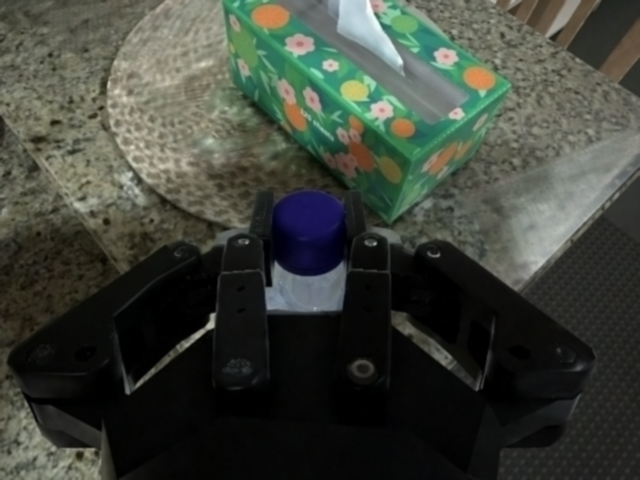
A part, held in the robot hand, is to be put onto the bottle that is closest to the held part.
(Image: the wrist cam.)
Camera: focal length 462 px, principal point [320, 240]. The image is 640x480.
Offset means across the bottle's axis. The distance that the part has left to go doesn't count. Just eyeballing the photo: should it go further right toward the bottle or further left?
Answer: It should go further right.
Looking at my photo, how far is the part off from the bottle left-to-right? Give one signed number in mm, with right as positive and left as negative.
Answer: -4 mm
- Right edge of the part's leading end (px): [345, 250]
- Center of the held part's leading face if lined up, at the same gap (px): [318, 252]
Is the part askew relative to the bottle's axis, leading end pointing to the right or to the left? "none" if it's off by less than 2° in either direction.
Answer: Right
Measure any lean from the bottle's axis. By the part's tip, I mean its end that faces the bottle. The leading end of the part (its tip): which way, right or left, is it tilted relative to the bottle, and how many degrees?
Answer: Right, 5°
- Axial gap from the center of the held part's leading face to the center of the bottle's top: 13 mm
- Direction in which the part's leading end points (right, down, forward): [0.01, 0.71, 0.70]
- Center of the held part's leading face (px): [309, 249]
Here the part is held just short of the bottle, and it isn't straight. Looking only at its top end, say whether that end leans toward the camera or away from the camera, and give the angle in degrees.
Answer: Away from the camera, 17°
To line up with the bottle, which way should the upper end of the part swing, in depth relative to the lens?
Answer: Toward the lens
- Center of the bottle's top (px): [317, 266]
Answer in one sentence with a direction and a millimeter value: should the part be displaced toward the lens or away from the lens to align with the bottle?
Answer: It should be displaced 1 mm toward the lens.
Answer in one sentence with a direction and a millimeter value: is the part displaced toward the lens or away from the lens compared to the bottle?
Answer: It is displaced 1 mm away from the lens.
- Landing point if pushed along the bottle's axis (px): [308, 262]
